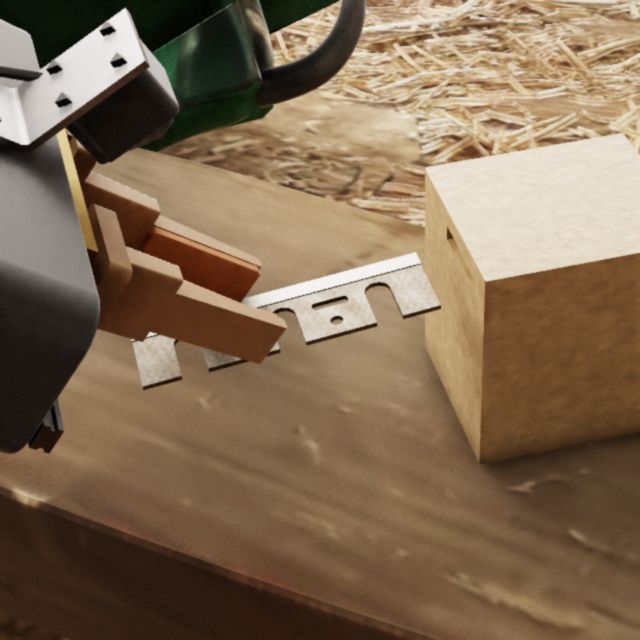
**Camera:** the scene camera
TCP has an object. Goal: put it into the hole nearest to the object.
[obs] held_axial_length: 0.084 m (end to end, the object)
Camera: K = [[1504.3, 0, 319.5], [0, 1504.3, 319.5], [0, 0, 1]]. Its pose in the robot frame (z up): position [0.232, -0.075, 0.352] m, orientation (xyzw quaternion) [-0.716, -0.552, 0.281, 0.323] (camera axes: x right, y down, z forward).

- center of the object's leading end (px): [428, 280]
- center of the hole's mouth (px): [460, 259]
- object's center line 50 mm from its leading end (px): [256, 327]
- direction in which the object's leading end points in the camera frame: [0.96, -0.26, 0.09]
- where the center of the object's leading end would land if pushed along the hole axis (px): [462, 274]
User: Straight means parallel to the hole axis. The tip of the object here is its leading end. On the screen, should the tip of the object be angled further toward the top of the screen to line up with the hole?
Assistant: No
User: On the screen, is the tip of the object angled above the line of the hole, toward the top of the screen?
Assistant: Yes
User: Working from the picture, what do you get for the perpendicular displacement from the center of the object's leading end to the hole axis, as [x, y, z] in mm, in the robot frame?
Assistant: [-1.7, 0.0, 4.2]
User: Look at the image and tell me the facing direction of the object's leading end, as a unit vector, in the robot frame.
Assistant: [0.00, 0.99, 0.10]
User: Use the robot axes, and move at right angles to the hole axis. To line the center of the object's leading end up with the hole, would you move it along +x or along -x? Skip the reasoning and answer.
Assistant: -x
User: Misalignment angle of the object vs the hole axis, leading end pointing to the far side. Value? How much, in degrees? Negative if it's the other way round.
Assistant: -3.6
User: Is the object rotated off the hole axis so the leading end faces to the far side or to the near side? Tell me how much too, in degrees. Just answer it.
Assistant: near side, 3.6°
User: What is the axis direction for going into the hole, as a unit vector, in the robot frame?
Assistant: [0.00, 1.00, 0.00]
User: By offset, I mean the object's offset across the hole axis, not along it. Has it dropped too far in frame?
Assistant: Yes
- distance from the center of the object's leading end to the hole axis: 5 mm
